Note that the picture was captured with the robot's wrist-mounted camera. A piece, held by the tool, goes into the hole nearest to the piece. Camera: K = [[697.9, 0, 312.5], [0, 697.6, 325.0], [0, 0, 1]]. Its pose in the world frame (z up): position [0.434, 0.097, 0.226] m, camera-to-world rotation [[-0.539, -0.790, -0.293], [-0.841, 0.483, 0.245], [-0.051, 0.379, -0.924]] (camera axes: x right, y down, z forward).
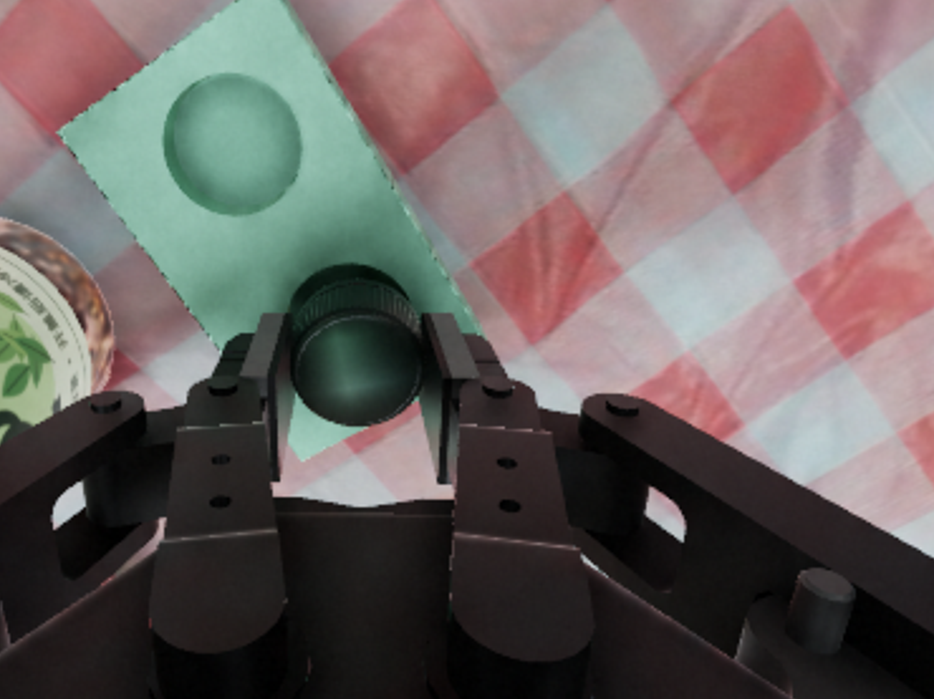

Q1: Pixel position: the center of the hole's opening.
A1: (349, 324)
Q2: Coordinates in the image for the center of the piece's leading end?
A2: (356, 336)
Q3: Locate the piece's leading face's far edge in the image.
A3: (357, 391)
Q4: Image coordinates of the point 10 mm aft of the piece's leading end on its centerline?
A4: (357, 356)
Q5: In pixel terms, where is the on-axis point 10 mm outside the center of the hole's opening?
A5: (349, 341)
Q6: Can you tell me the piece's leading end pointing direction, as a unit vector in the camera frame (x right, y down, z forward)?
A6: [0.05, -0.43, 0.90]
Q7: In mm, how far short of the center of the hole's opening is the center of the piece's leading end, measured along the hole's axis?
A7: 3.0 mm
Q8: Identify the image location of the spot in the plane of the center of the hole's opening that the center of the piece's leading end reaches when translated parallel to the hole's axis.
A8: (356, 331)
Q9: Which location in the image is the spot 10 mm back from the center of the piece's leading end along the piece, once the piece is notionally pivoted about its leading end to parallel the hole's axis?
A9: (357, 354)
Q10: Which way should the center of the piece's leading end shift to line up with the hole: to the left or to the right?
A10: Left
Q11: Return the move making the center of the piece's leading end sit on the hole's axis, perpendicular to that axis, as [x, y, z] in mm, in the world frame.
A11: [2.5, 0.4, 0.0]
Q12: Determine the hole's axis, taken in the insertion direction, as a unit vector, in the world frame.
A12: [0.00, 0.00, -1.00]
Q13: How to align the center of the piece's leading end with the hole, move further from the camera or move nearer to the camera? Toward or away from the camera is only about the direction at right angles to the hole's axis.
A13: Nearer
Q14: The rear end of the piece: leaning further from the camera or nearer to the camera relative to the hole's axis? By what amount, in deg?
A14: 3.1 degrees further
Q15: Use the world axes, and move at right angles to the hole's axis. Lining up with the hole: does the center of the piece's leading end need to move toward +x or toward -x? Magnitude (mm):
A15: 2.5 mm +x
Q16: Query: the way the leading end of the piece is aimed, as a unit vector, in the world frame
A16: [0.05, -0.03, -1.00]
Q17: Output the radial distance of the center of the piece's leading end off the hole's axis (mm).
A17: 2.5
